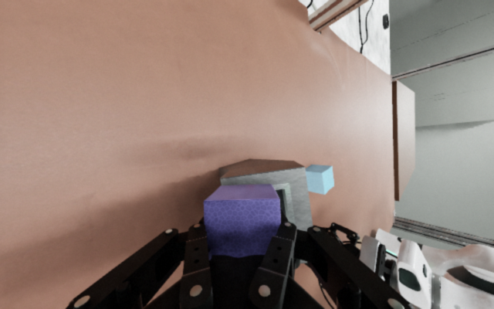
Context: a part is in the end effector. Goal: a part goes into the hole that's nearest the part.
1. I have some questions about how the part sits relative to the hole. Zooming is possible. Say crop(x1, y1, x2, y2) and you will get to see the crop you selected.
crop(180, 150, 330, 300)
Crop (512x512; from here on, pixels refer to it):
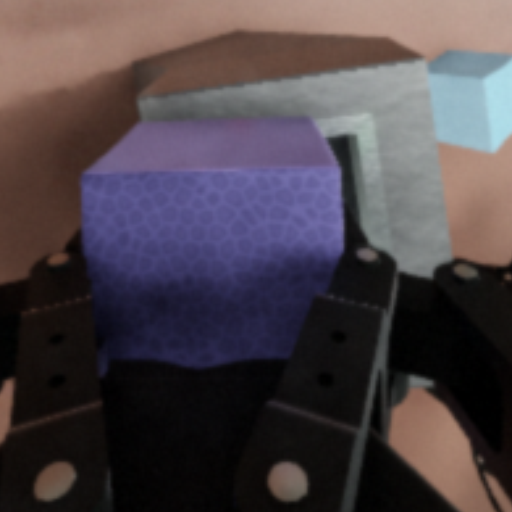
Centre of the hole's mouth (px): [279, 232]
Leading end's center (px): [227, 208]
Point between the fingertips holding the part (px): [224, 209]
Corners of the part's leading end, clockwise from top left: [136, 121], [312, 115], [320, 297], [144, 300]
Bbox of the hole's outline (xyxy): [177, 133, 383, 327]
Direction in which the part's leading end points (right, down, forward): [0.05, 0.02, 1.00]
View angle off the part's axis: 20°
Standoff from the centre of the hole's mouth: 4 mm
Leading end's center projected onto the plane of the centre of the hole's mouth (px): [228, 202]
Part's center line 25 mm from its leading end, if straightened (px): [219, 246]

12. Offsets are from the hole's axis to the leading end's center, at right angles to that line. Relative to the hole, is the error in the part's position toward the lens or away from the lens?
Toward the lens

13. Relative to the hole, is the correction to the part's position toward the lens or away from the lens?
Away from the lens

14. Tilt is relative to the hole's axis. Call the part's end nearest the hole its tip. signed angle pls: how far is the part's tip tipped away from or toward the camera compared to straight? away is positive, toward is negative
+5°

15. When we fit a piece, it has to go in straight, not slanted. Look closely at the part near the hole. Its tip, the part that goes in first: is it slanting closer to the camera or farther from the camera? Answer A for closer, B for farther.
B

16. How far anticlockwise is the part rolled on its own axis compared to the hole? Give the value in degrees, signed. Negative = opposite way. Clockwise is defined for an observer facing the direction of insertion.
-6

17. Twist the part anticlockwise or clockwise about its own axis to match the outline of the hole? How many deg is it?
6° anticlockwise
